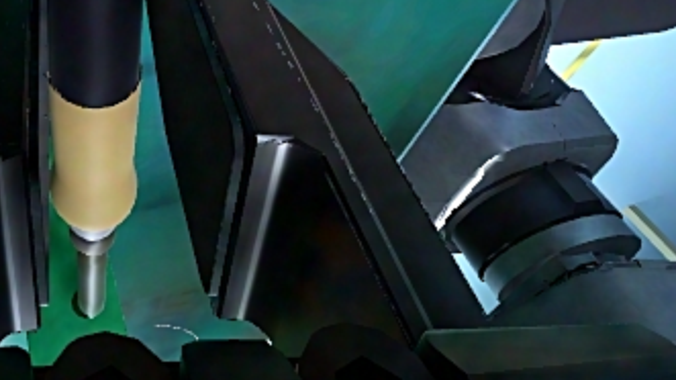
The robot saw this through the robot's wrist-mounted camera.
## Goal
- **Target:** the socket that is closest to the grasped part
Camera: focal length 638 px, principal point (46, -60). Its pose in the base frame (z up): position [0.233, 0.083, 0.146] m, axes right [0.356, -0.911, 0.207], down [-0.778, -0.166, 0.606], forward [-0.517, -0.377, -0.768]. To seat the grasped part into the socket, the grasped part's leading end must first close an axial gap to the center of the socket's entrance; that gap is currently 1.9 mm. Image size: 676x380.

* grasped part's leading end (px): (91, 316)
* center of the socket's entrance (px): (85, 302)
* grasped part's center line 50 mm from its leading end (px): (92, 243)
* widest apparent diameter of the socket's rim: 30 px
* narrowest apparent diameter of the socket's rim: 28 px
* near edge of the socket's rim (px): (85, 318)
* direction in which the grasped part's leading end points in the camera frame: [0.04, 0.76, 0.65]
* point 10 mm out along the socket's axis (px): (85, 288)
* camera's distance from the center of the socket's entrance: 23.2 cm
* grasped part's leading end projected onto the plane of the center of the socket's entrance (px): (91, 318)
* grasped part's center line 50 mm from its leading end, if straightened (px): (91, 236)
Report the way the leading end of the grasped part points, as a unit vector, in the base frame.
[-0.91, -0.41, -0.04]
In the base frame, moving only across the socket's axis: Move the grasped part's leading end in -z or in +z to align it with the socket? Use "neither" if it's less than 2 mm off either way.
-z
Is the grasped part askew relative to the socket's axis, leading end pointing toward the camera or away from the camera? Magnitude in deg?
away, 2.0°
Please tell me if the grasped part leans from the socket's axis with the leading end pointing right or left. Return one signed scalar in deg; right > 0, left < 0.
-0.1
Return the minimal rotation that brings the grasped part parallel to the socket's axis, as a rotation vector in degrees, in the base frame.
[-1, 2, 0]
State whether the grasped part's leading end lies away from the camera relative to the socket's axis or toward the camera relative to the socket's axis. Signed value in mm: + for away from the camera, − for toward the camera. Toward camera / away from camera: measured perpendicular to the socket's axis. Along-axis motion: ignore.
-5
